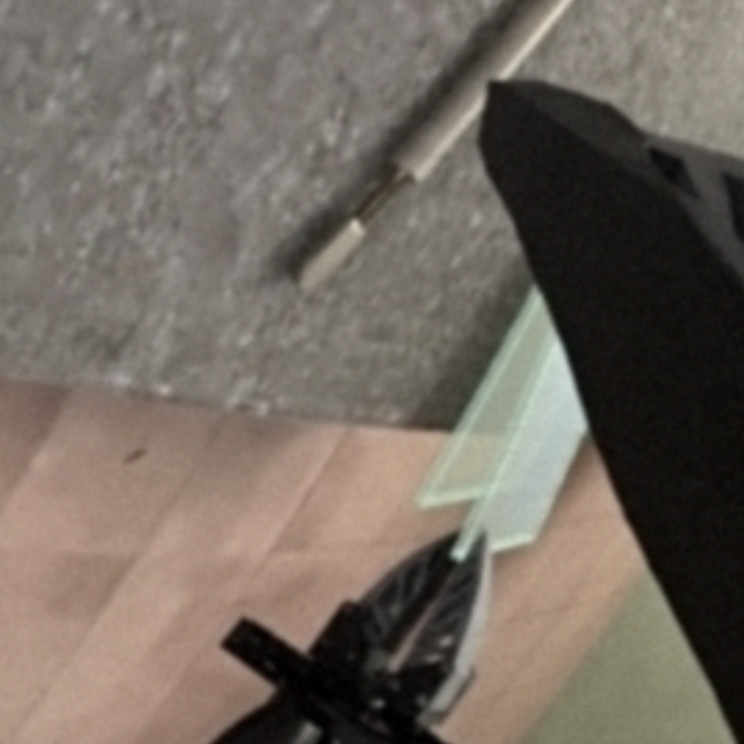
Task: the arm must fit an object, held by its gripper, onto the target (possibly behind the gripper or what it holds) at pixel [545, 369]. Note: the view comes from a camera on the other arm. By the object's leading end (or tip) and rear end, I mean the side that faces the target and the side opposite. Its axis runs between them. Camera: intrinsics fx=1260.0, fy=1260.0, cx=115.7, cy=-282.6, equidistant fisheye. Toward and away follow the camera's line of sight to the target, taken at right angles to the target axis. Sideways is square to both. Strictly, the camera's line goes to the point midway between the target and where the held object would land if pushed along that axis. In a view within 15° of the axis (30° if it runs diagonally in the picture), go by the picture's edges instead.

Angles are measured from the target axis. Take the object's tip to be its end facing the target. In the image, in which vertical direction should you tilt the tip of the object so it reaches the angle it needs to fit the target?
Up
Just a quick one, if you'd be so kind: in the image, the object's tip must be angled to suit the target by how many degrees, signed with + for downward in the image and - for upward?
-9°
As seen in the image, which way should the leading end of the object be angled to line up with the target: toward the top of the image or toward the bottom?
top
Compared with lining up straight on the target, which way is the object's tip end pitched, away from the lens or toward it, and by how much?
Toward the lens, 4°
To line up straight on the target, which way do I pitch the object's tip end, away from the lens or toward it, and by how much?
Away from the lens, 4°
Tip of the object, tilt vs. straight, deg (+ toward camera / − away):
4°
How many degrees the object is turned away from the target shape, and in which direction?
3° clockwise
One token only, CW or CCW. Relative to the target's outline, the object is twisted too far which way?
CW
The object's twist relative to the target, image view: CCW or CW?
CW
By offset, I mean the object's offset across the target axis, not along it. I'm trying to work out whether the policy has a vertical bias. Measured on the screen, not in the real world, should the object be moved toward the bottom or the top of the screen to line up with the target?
Top
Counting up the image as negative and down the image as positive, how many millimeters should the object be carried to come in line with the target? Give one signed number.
-10.4 mm
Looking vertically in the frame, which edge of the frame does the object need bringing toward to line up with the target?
The top edge
